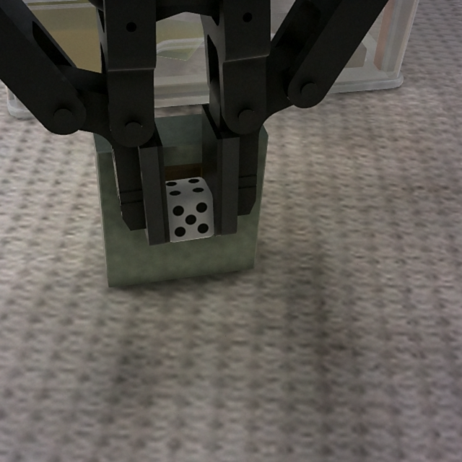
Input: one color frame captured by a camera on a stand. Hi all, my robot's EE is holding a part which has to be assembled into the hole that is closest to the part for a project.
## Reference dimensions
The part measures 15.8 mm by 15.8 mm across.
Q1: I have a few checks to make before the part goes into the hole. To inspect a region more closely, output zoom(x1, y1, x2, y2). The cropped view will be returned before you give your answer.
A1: zoom(90, 110, 260, 280)
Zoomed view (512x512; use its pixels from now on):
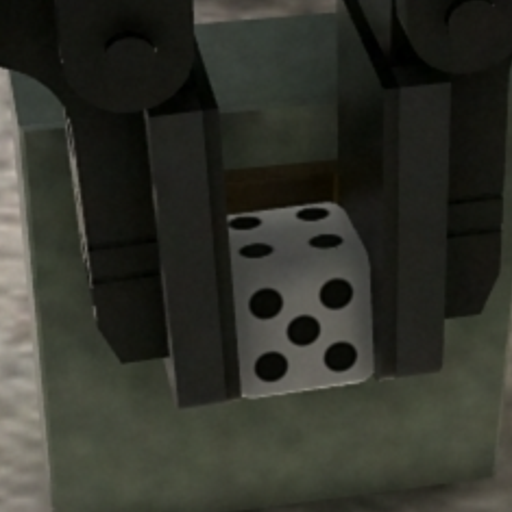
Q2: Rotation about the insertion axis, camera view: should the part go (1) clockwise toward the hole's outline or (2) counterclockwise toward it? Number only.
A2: 1
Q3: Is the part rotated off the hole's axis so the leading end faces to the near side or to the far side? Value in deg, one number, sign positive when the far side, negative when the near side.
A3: 14
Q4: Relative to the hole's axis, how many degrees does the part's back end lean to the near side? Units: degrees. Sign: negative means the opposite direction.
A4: 14
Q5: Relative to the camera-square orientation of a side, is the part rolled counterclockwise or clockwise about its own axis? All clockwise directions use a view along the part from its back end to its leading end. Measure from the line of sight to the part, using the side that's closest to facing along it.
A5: clockwise
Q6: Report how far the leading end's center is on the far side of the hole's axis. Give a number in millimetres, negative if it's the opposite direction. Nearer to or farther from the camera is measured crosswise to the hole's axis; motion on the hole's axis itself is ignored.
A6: -4.3
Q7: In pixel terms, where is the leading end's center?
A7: (277, 268)
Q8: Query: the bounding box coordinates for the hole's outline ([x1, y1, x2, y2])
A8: [179, 170, 352, 321]
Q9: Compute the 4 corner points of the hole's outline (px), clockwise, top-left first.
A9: (179, 187), (352, 170), (347, 302), (183, 321)
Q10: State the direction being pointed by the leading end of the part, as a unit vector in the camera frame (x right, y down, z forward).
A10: [-0.23, -0.45, 0.86]
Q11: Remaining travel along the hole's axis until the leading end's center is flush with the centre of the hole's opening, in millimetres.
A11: 9.3 mm
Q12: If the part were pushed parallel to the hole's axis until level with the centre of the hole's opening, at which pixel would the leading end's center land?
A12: (262, 218)
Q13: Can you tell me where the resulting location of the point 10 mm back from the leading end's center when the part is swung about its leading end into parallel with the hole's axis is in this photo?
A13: (294, 326)
